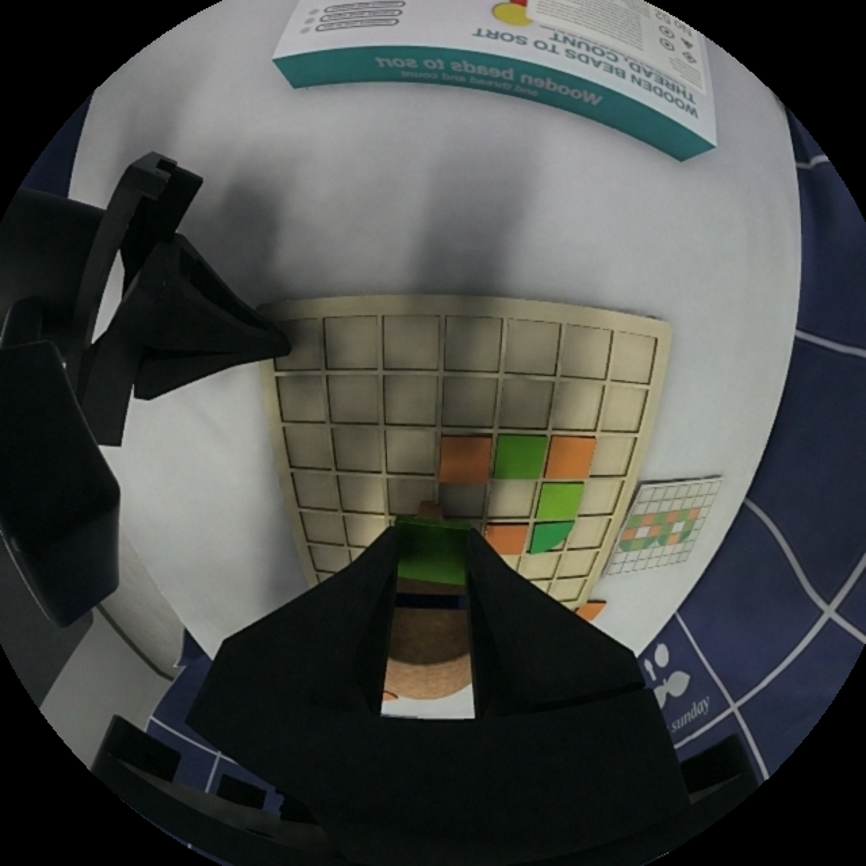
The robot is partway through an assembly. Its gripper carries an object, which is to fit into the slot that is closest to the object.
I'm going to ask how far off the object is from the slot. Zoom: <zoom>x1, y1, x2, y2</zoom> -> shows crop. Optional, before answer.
<zoom>340, 480, 500, 640</zoom>
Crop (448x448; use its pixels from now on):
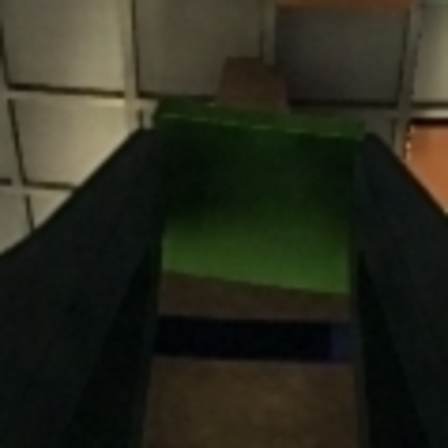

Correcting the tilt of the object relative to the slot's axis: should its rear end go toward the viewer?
yes

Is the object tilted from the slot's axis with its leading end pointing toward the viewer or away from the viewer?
toward

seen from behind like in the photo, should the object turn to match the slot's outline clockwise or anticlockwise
anticlockwise

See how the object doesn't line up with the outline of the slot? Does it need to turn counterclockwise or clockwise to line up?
counterclockwise

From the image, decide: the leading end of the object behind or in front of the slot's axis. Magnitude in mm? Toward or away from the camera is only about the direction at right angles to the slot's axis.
0 mm

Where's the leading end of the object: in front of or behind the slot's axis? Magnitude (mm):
0 mm
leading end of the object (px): (255, 275)
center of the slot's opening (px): (234, 339)
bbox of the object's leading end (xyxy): [159, 252, 352, 295]
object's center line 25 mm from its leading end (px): (262, 126)
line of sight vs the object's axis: 46 deg
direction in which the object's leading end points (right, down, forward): [-0.03, 0.95, 0.32]
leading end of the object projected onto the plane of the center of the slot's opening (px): (254, 337)
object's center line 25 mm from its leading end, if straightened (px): (258, 138)
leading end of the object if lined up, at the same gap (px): (234, 276)
